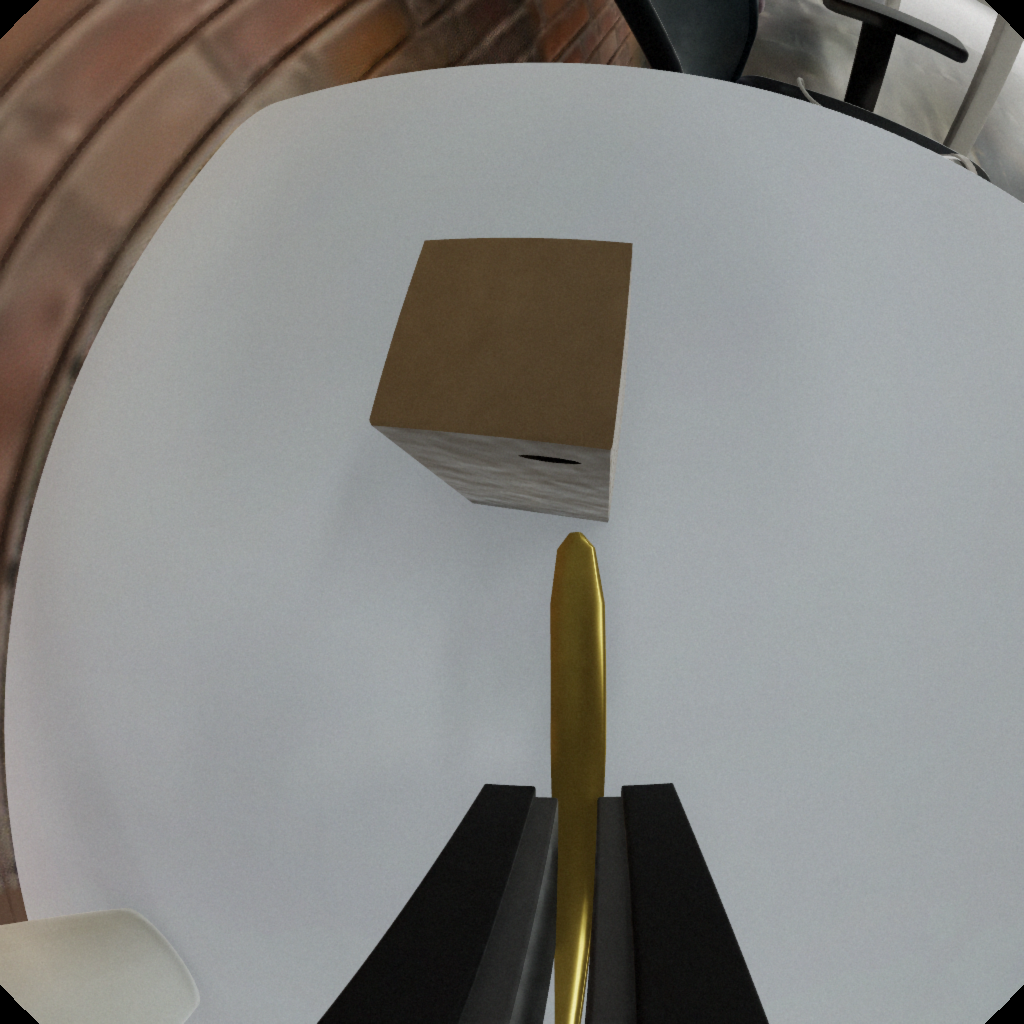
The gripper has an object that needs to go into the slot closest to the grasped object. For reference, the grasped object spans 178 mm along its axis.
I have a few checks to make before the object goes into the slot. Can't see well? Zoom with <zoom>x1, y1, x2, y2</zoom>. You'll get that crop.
<zoom>370, 380, 730, 740</zoom>
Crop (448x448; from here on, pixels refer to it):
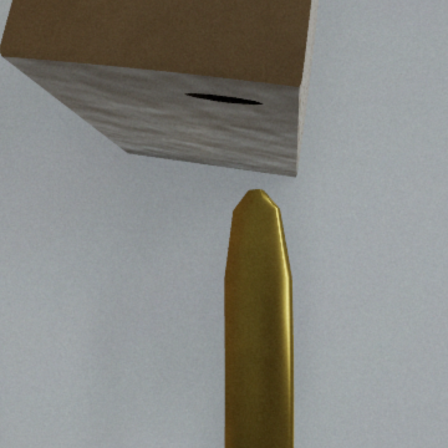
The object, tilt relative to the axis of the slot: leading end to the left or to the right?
left
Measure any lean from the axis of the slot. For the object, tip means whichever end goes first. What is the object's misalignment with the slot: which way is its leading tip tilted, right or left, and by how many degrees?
Left, 11 degrees
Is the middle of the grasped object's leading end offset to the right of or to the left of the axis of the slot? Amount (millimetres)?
right, 5 mm
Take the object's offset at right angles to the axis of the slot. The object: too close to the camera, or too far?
Too far
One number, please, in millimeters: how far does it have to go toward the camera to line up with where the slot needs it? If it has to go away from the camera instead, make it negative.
+6 mm
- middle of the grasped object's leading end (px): [255, 190]
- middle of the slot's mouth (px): [223, 99]
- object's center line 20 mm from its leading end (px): [259, 387]
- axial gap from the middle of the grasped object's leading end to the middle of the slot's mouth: 7 mm
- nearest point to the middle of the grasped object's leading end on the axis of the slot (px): [211, 174]
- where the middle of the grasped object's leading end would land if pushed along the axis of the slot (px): [266, 120]
